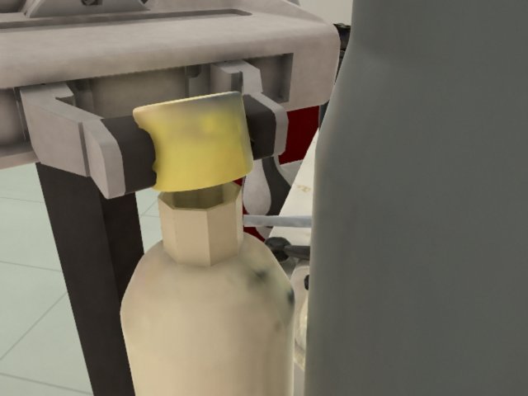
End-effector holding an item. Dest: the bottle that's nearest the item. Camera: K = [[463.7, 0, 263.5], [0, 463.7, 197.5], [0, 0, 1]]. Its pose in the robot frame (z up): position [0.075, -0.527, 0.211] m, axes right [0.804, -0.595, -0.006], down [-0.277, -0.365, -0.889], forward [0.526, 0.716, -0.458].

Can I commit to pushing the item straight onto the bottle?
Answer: Not yet. Tilt the item's upper end 7° right and 14° towards the camera, pivoting on its lower end. Shift the item 1.1 mm left and 5.5 mm away from the camera. Then push it straight on.
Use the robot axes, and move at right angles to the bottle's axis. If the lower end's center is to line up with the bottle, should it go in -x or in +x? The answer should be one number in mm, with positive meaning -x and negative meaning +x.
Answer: -1.6
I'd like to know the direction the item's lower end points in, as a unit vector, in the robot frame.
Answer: [-0.01, -0.26, -0.97]
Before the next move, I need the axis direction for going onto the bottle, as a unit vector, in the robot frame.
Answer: [0.00, 0.00, -1.00]
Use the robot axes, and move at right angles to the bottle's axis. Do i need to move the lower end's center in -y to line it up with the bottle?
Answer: No
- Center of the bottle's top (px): (200, 191)
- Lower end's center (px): (202, 178)
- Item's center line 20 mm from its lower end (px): (190, 115)
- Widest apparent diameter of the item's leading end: 106 px
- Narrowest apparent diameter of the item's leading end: 20 px
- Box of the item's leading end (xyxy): [149, 165, 254, 193]
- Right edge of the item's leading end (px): (254, 168)
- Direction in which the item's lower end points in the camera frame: [0.15, 0.96, 0.25]
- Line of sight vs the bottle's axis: 64°
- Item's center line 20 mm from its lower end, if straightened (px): (198, 117)
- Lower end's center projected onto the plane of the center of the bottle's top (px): (204, 198)
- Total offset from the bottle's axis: 5.6 mm
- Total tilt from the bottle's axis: 15°
